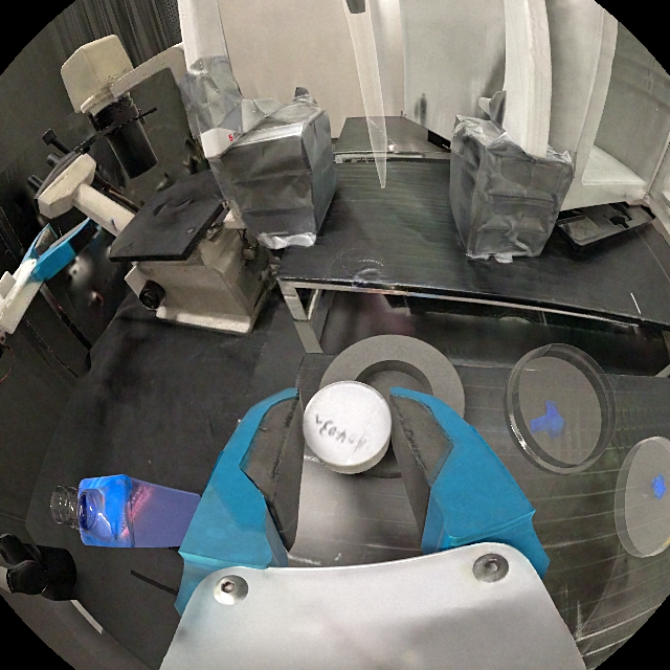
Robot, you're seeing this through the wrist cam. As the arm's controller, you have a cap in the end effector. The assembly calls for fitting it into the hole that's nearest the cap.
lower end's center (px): [349, 433]
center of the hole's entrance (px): [391, 397]
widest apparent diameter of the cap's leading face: 81 px
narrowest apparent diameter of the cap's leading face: 77 px
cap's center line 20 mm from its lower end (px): [346, 423]
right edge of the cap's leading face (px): [390, 431]
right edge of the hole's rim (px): [433, 393]
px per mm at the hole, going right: 1.8
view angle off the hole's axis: 21°
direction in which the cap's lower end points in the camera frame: [0.11, 0.53, 0.84]
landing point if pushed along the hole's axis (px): [350, 436]

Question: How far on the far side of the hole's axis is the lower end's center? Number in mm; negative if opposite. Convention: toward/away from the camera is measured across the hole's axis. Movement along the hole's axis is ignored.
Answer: -20.3

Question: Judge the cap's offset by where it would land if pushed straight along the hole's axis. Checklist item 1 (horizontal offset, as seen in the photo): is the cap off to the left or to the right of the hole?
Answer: Left

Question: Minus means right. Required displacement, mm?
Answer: -22.7 mm

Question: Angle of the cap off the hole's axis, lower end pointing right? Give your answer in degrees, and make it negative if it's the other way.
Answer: -1
